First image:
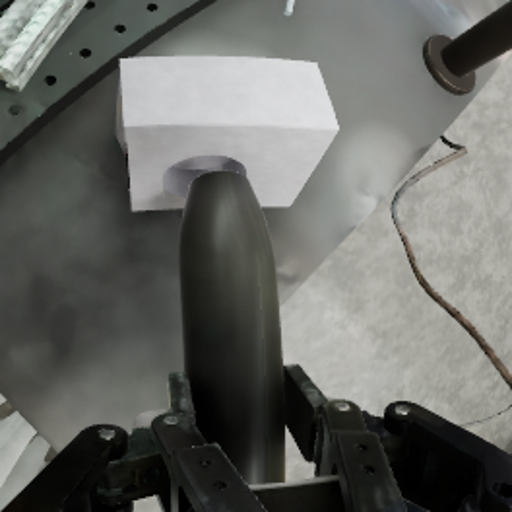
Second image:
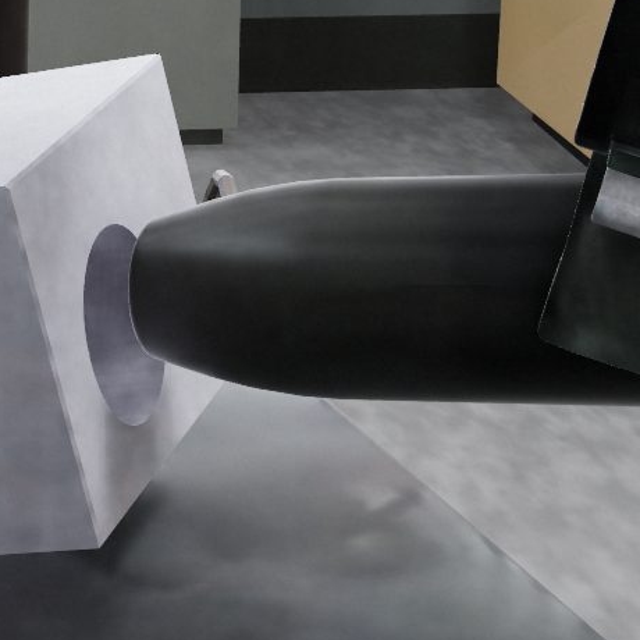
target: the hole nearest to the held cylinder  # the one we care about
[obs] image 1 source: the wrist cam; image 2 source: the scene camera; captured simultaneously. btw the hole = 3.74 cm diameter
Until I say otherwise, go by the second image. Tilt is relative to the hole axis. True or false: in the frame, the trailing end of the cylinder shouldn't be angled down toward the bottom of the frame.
True
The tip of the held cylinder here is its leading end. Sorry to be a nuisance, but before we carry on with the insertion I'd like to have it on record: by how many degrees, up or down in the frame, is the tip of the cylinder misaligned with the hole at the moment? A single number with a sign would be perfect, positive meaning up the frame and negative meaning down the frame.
+6°
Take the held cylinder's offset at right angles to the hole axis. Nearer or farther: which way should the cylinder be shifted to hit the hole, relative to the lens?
Nearer
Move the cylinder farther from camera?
No
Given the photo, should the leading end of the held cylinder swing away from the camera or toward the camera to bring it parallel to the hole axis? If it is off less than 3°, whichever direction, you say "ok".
ok
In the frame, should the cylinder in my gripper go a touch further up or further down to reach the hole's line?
down
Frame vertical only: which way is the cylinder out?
Toward the top
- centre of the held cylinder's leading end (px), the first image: x=218, y=181
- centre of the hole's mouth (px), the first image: x=204, y=178
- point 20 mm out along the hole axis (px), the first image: x=210, y=220
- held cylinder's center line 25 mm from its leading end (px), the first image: x=224, y=238
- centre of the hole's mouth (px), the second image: x=125, y=324
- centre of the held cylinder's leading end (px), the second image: x=149, y=288
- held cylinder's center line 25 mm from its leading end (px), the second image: x=278, y=289
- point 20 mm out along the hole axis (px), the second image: x=226, y=314
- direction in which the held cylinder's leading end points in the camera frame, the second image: [-0.92, 0.00, 0.38]
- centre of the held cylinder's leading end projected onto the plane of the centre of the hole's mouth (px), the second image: x=129, y=290
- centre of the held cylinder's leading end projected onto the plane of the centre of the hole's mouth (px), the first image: x=217, y=172
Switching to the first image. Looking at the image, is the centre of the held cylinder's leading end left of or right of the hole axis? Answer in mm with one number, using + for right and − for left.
5.8
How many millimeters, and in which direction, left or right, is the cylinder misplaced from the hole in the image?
5.8 mm, right
